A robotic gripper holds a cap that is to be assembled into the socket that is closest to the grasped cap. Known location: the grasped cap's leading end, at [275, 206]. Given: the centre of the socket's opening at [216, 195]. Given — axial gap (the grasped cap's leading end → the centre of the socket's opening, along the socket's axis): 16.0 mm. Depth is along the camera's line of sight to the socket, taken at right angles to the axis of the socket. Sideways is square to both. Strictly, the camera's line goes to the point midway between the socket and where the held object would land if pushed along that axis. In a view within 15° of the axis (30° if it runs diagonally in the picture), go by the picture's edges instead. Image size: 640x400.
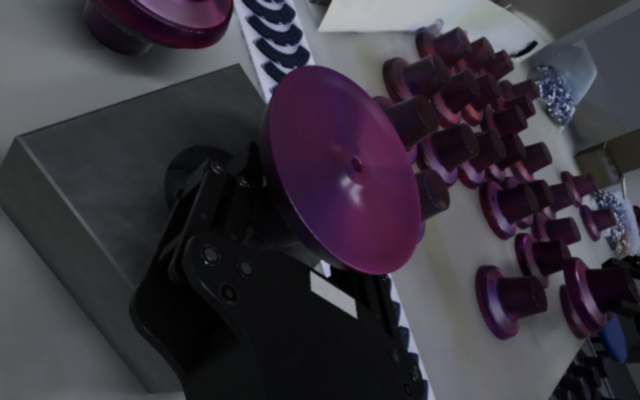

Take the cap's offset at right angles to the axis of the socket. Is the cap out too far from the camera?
Yes

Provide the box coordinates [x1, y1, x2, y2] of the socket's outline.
[164, 145, 261, 247]

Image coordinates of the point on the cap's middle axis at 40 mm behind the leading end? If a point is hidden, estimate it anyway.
[344, 171]

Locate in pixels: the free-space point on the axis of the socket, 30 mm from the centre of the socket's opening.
[257, 168]

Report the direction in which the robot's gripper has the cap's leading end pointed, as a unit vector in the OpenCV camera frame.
[-0.70, 0.33, 0.64]

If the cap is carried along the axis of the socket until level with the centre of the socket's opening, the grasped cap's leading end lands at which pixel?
[254, 217]
